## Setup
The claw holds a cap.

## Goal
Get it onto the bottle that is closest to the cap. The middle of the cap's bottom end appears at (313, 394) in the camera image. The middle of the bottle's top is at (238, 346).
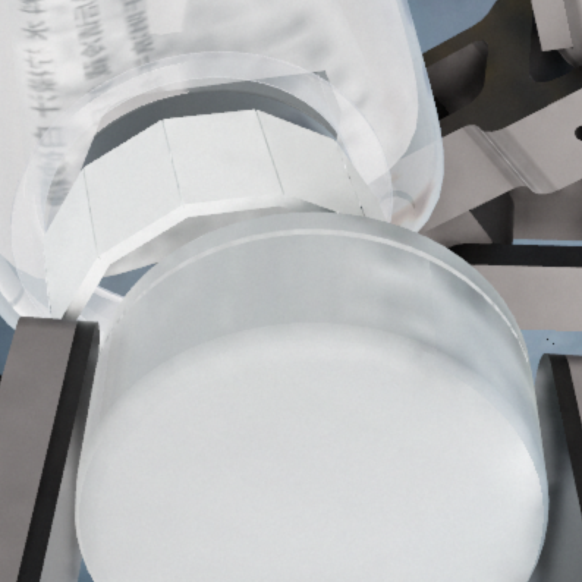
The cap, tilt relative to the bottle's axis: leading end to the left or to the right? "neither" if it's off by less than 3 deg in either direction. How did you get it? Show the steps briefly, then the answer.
Leading end at (313, 394)
10 mm back along its center line: (313, 466)
If it were straight, that would be at (335, 468)
The difference has a component of 21.0 px to the left
At about 11.41 px/mm, that's 21.0 / 11.41 = 1.8 mm
Its back end leans asin(1.8 / 10) = 10° that way, so its leading end points to the right
Final answer: Right
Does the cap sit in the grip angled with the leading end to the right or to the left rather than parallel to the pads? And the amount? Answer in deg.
0 deg
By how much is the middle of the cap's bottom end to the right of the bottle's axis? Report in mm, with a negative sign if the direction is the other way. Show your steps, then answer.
Leading end at (313, 394), bottle at (238, 346)
Gap along the axis ≈ 5.9 mm
Pushed straight on, it lands at (301, 353)
Its miss has a component of 58.4 px to the right
Scale that way ≈ 10.56 px/mm
Offset = 58.4 / 10.56 = 5.5 mm
Final answer: 5.5
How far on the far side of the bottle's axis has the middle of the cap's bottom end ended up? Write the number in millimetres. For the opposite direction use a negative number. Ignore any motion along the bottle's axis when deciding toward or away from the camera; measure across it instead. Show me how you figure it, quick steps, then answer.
Leading end at (313, 394), bottle at (238, 346)
Gap along the axis ≈ 5.9 mm
Pushed straight on, it lands at (301, 353)
Its miss has a component of 24.3 px further from the camera
Scale that way ≈ 8.02 px/mm
Offset = 24.3 / 8.02 = 3.0 mm
Final answer: 3.0
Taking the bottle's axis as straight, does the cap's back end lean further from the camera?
No
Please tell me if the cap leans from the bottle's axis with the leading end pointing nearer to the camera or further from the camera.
Further
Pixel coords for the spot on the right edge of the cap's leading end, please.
(529, 357)
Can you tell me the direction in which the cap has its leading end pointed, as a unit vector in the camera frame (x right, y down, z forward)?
[-0.03, -0.48, 0.88]
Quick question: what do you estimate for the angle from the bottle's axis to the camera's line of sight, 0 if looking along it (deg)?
40
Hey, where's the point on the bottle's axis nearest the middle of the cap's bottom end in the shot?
(248, 387)
